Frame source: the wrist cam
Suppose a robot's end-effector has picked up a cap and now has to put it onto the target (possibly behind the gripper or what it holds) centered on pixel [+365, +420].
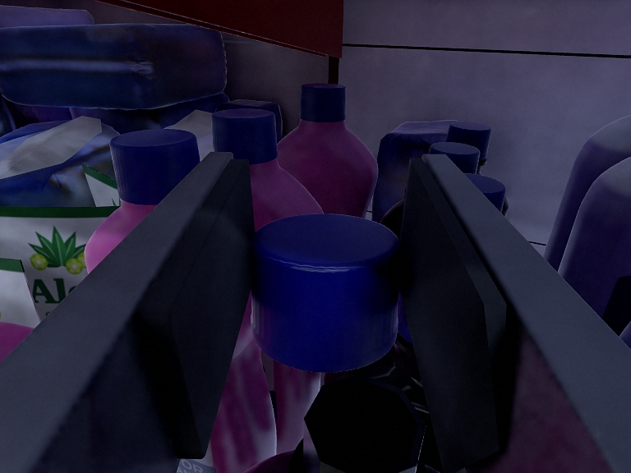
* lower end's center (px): (324, 324)
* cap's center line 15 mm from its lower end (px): (325, 255)
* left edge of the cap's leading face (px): (253, 319)
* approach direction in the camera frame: [-0.02, 0.88, 0.47]
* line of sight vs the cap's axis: 56°
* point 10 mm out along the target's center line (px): (369, 383)
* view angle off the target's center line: 38°
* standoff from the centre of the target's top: 14 mm
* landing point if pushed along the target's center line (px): (322, 375)
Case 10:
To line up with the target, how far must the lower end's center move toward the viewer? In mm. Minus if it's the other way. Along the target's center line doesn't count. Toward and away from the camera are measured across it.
10
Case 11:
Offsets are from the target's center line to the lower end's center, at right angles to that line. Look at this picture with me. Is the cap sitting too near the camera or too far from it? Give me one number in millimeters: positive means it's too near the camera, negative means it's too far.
-10 mm
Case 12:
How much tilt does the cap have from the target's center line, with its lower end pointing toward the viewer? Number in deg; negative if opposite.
6
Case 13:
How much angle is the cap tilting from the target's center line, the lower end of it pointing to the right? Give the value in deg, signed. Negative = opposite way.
1
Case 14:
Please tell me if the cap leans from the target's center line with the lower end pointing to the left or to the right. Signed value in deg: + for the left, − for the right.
-1
